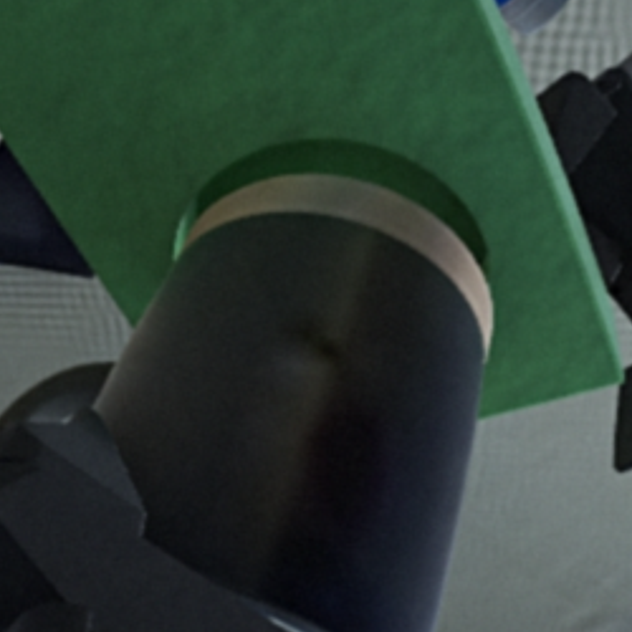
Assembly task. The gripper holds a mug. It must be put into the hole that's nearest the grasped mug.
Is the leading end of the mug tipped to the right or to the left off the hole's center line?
right

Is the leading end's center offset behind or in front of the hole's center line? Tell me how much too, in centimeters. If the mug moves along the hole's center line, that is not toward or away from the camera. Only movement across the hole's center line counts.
0.29 cm in front

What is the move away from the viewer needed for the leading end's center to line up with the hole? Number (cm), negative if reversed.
0.29

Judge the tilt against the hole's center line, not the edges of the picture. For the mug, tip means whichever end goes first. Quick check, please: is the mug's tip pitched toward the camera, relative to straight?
Yes

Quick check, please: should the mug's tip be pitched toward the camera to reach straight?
No

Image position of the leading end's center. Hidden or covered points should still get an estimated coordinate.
(335, 295)

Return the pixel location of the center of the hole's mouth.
(329, 280)

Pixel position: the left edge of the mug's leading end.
(187, 255)

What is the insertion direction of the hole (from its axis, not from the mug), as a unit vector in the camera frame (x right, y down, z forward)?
[0.19, -0.63, 0.75]

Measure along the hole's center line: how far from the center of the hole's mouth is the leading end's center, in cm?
1.00 cm

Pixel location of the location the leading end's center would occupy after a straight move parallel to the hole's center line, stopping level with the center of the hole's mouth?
(339, 272)
